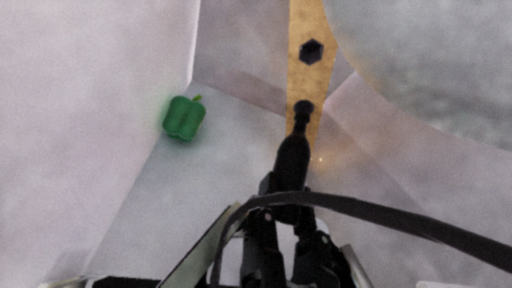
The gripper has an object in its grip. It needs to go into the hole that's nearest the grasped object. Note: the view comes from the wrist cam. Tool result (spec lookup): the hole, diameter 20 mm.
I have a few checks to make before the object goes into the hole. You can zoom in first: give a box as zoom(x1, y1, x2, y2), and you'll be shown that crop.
zoom(250, 70, 350, 170)
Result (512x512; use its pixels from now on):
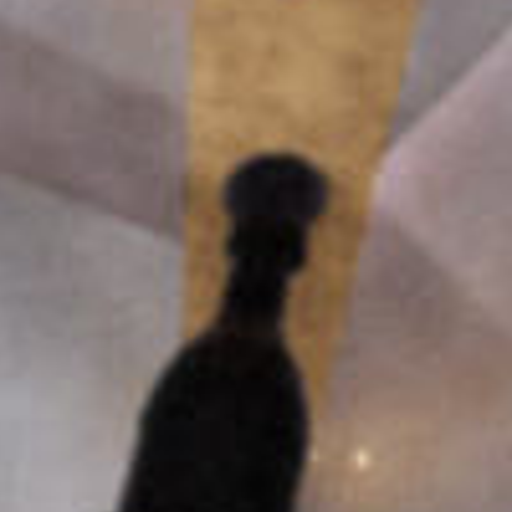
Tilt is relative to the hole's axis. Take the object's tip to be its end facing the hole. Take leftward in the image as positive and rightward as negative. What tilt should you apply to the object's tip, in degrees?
6°
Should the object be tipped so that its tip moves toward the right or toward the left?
Its tip should move toward the left.
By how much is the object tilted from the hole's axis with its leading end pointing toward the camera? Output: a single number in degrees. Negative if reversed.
14
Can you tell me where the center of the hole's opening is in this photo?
(274,195)
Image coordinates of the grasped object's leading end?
(269,232)
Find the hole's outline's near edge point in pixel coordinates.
(278,157)
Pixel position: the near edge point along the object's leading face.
(270,207)
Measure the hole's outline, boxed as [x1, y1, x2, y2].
[227, 157, 322, 231]
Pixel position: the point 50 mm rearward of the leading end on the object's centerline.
(219,449)
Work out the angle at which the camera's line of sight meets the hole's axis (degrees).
38°
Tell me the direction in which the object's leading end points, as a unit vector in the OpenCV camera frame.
[0.29, -0.88, 0.38]
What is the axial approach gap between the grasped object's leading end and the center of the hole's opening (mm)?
13.0 mm
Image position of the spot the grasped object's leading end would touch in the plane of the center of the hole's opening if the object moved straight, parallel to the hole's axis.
(273,193)
